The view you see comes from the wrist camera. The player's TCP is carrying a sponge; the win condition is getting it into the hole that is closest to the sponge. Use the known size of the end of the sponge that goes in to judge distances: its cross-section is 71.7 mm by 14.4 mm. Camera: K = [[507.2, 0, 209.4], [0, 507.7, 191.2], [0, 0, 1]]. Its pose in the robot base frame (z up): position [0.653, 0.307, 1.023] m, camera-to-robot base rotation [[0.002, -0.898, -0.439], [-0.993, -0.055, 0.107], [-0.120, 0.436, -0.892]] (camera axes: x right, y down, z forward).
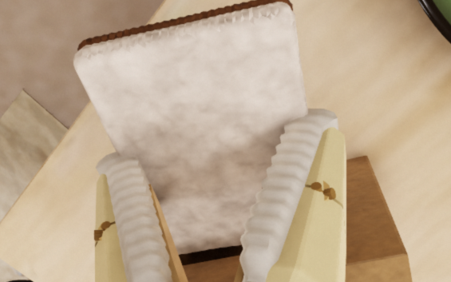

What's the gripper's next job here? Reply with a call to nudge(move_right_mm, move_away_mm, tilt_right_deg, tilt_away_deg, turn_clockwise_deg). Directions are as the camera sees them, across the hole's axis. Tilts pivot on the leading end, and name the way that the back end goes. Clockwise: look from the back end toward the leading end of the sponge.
nudge(0.3, -0.2, 0, 21, 2)
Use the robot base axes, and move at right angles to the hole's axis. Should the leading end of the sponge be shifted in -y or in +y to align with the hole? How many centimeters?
-y, 0.03 cm
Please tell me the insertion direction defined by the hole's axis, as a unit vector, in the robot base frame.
[-0.96, -0.30, 0.00]
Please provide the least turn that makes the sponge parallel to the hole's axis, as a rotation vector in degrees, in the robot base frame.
[-6, 19, 4]
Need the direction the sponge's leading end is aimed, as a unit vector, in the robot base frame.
[-0.92, -0.21, -0.35]
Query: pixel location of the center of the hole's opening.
(246, 244)
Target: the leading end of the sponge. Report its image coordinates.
(243, 236)
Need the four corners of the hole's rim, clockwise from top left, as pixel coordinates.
(174, 249), (326, 218), (329, 238), (167, 268)
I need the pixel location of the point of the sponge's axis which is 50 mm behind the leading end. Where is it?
(217, 155)
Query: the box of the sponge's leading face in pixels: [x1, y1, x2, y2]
[170, 213, 321, 258]
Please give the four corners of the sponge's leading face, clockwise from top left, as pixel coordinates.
(172, 236), (317, 213), (321, 235), (170, 258)
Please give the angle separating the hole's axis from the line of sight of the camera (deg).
60°
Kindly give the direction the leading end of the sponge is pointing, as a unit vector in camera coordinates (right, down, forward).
[0.24, 0.68, 0.69]
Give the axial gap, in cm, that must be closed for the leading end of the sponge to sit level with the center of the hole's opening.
0.43 cm
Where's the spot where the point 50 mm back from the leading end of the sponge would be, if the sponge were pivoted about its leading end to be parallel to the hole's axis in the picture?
(211, 135)
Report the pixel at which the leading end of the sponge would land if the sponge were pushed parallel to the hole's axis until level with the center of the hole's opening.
(246, 244)
